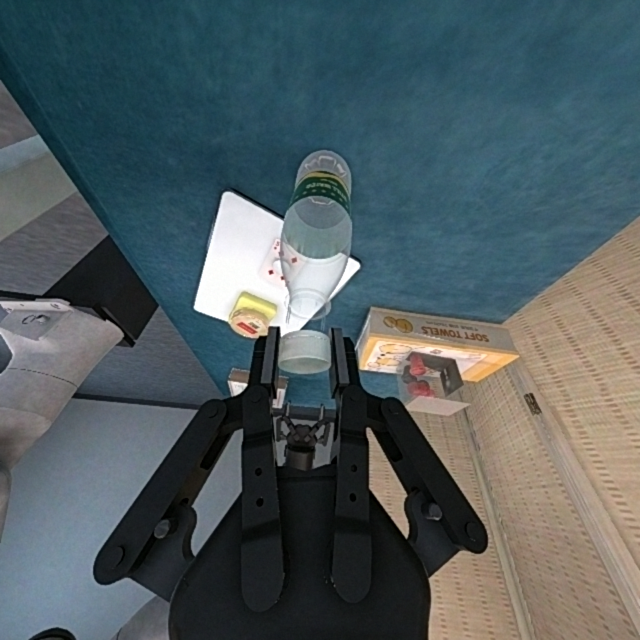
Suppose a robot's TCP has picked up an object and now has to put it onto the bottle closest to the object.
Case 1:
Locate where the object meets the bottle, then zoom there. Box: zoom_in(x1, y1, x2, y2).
zoom_in(270, 310, 370, 410)
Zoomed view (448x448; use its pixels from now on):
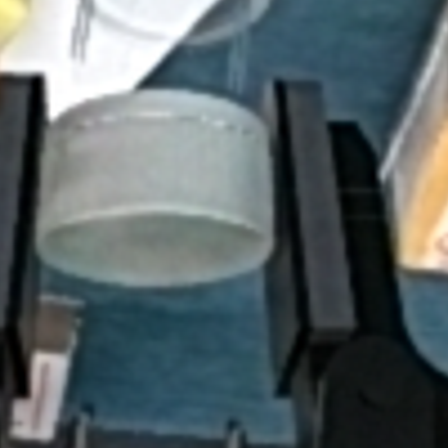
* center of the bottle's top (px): [156, 74]
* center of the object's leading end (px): [157, 137]
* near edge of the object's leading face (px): [165, 88]
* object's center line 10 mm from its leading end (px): [156, 206]
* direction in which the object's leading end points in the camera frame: [-0.02, -0.87, 0.48]
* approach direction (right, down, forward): [0.06, -0.79, 0.60]
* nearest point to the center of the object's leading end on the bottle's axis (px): [150, 119]
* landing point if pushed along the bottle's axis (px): [162, 93]

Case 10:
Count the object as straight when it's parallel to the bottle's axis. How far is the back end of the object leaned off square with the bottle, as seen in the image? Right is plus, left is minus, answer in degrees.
6°

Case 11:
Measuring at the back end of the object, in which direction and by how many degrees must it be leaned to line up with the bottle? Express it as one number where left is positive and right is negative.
+6°

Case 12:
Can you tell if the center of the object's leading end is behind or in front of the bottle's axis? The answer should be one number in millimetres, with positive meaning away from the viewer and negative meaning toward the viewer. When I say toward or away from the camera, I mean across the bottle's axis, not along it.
5

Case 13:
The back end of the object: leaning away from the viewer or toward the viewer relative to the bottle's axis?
away

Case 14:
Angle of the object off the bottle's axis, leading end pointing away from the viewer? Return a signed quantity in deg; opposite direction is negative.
-8
